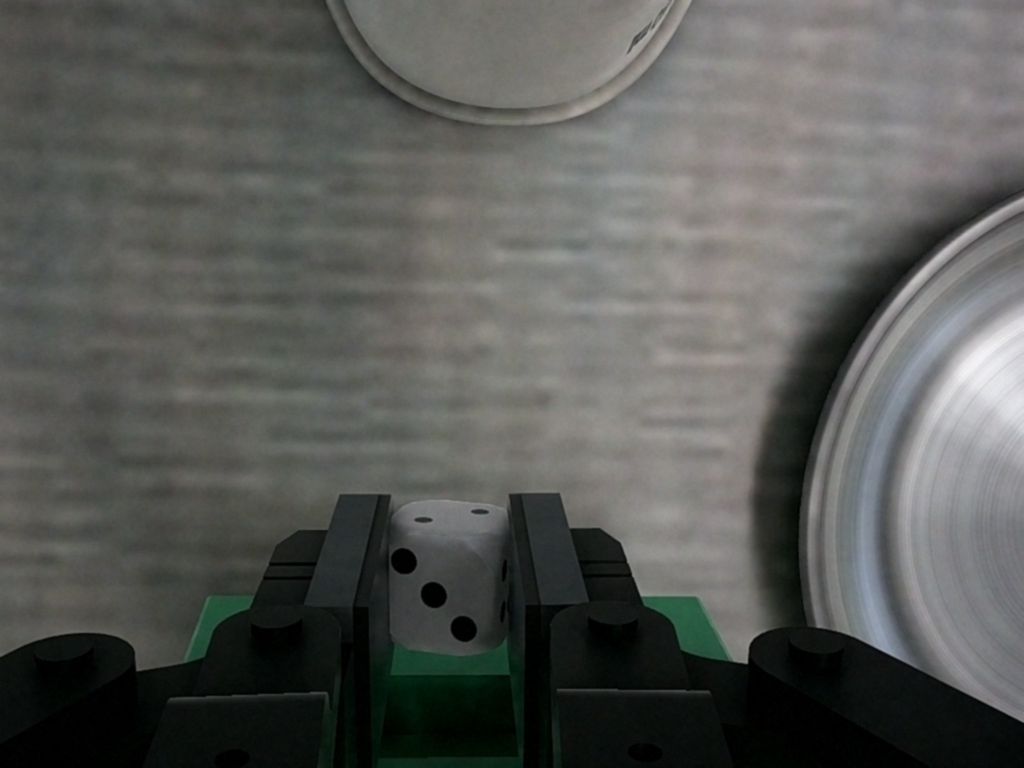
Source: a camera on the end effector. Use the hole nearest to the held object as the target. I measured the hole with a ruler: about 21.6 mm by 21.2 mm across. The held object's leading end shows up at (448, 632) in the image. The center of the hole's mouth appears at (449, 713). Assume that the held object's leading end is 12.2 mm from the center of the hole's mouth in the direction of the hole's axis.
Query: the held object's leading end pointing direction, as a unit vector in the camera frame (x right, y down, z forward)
[-0.04, 0.98, 0.18]
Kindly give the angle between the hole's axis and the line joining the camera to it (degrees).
60 degrees
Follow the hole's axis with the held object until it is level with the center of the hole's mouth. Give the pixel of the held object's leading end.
(446, 715)
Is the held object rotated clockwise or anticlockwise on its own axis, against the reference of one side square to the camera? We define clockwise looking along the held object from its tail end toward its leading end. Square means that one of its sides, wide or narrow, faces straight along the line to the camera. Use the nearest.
Clockwise
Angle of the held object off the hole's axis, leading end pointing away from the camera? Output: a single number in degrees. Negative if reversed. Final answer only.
-4
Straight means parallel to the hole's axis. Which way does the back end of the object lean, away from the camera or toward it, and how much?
Away from the camera, 4 degrees.
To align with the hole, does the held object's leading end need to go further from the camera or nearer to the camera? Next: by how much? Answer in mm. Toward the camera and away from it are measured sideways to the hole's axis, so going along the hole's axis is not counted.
Further, 1 mm
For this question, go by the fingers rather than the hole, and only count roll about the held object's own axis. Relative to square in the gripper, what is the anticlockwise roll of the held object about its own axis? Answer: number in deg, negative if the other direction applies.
-15
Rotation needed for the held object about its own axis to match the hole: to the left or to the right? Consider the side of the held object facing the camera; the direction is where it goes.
Right
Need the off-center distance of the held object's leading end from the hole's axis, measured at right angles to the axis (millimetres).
1 mm
